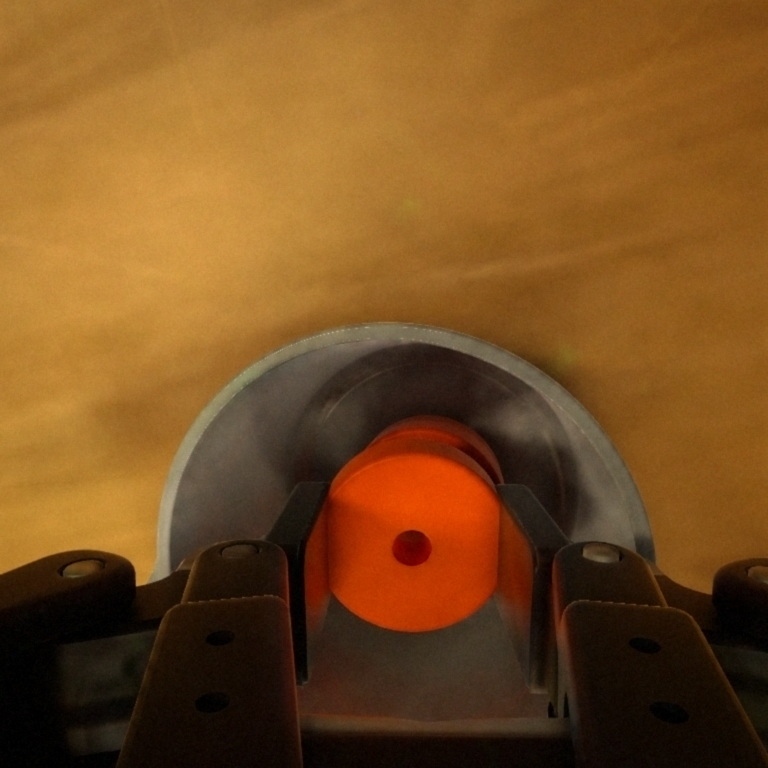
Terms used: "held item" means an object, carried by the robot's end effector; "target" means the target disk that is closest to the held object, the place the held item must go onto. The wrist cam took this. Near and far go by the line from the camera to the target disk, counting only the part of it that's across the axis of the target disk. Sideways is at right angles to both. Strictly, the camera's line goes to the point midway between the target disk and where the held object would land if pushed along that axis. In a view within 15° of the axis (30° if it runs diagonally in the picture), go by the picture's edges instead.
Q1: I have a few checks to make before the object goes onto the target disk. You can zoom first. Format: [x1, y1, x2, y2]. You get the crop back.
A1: [270, 430, 570, 730]
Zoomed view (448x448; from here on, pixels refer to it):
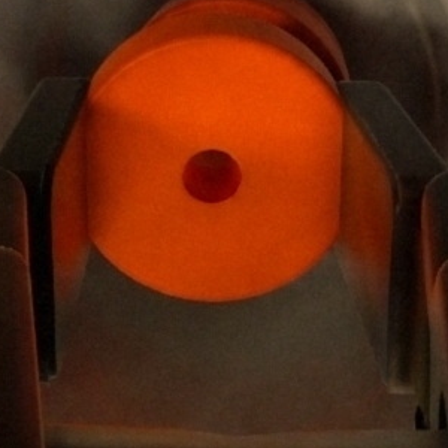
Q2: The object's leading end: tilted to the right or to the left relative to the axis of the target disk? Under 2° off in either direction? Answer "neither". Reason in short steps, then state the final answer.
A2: Leading end at [212, 139]
10 mm back along its center line: [214, 174]
If it were straight, that would be at [200, 167]
The difference has a component of 15.4 px to the right
At about 8.03 px/mm, that's 15.4 / 8.03 = 1.9 mm
Its tail end leans asin(1.9 / 10) = 11° that way, so its leading end points to the left
So: left
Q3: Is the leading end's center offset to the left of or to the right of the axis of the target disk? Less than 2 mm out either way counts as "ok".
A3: ok
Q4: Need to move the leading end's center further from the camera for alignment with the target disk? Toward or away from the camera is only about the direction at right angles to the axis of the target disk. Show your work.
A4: Leading end at [212, 139], target disk at [227, 117]
Gap along the axis ≈ 14.1 mm
Pushed straight on, it lands at [226, 106]
Its miss has a component of 9.2 px nearer to the camera
Scale that way ≈ 6.32 px/mm
Offset = 9.2 / 6.32 = 1.5 mm
So: yes
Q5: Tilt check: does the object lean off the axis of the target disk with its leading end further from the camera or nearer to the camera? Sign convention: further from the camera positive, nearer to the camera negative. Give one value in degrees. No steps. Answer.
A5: -1
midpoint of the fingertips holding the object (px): [211, 149]
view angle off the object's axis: 25°
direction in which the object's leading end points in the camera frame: [0.02, -0.22, 0.97]
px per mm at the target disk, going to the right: 6.7
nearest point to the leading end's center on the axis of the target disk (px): [213, 151]
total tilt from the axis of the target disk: 11°
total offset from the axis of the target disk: 1.6 mm
